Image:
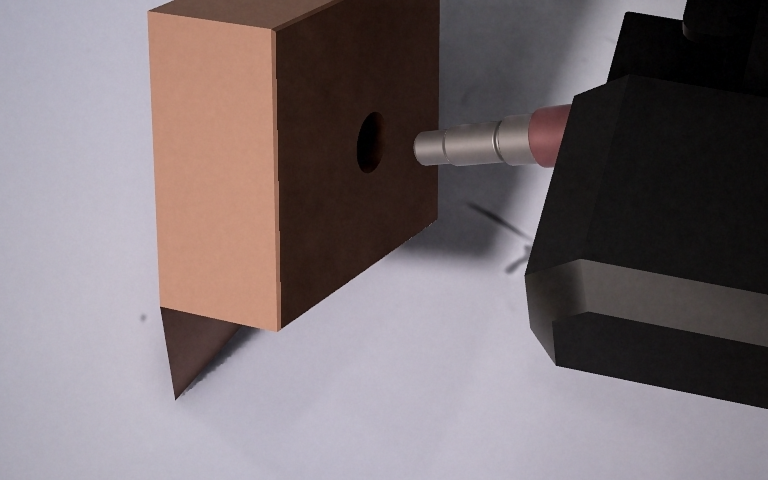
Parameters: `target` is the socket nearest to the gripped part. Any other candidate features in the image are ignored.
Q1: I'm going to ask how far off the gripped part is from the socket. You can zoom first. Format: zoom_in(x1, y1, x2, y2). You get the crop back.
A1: zoom_in(320, 20, 580, 280)
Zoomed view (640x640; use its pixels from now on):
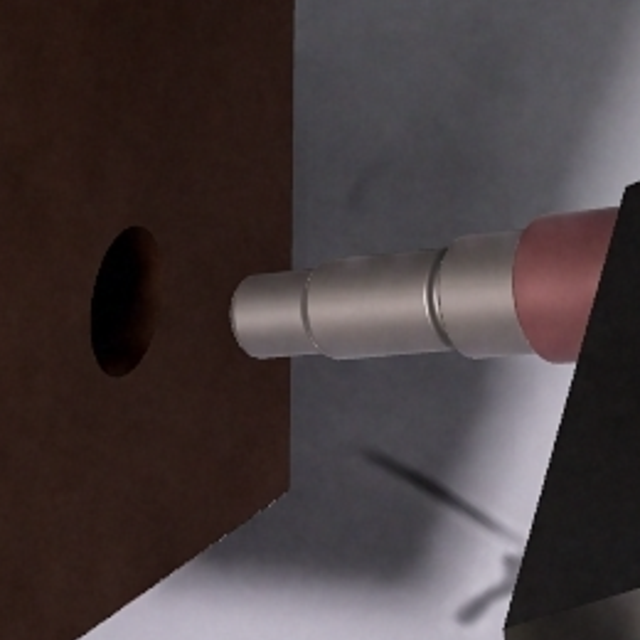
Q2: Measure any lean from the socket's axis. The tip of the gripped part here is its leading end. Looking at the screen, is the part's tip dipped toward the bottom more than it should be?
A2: Yes
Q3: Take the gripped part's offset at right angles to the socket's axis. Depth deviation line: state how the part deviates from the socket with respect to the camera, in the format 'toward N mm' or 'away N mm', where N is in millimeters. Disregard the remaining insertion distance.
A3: toward 2.7 mm
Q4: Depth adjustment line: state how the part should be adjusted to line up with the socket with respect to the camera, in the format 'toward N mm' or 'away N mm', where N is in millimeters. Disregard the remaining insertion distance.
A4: away 2.7 mm
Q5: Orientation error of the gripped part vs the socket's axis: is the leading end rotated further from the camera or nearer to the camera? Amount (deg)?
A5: further, 10°
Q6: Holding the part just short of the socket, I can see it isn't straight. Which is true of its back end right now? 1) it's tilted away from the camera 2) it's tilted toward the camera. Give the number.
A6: 2
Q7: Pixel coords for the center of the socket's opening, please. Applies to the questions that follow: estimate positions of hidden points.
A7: (127, 301)
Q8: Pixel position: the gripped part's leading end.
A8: (249, 317)
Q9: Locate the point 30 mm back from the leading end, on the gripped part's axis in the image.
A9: (521, 292)
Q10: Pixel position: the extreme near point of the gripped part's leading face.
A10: (225, 314)
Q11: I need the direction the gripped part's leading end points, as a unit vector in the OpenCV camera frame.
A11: [-0.81, 0.05, 0.59]
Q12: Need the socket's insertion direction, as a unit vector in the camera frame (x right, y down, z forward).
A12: [-0.88, -0.17, 0.44]
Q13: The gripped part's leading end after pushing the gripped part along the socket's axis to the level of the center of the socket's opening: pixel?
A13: (115, 294)
